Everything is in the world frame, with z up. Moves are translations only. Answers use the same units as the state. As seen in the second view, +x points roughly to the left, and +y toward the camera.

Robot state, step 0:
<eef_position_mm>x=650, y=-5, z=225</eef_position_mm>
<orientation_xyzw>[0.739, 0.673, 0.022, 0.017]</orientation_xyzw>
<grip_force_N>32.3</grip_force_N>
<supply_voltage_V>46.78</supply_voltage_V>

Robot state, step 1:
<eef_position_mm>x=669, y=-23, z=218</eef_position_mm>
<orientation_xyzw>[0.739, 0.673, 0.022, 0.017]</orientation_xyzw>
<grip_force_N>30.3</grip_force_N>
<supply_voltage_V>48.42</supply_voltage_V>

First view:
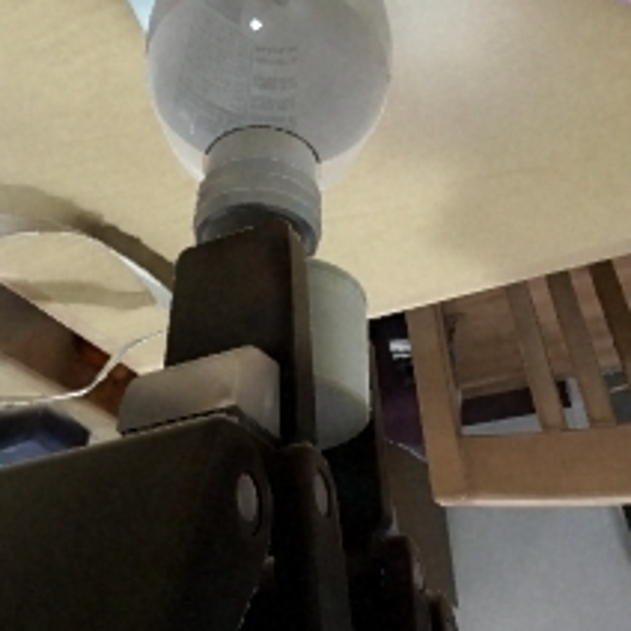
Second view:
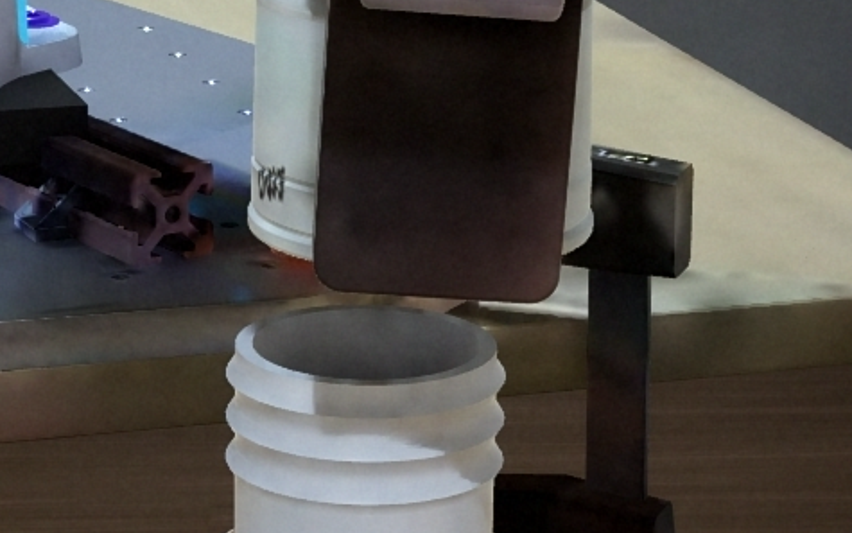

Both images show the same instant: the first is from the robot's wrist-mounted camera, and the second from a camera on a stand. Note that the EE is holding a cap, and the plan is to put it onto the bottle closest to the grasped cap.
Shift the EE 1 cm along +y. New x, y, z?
x=669, y=-13, z=218

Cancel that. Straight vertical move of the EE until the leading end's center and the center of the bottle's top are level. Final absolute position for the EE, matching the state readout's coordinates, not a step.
x=669, y=-23, z=205

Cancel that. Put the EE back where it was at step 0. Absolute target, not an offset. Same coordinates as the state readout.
x=650, y=-5, z=225
